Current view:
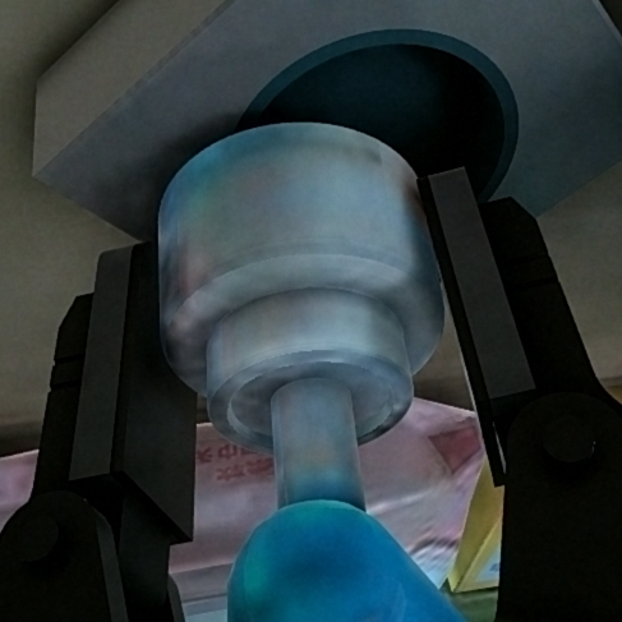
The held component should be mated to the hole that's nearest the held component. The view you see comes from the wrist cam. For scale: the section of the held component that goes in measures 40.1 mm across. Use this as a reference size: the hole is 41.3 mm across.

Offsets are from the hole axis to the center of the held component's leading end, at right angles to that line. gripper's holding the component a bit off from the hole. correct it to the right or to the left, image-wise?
to the right

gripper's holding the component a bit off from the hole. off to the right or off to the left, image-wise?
to the left

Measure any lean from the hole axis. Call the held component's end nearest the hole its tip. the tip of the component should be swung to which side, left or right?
left

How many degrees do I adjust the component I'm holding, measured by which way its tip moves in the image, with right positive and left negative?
-7°

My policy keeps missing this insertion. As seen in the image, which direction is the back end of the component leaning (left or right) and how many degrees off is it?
Left, 7 degrees

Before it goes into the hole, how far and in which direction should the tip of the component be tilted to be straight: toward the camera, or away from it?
2° away from the camera

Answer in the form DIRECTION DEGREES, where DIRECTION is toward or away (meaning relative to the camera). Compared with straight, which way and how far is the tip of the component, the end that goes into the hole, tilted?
toward 2

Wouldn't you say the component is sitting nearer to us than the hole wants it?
No
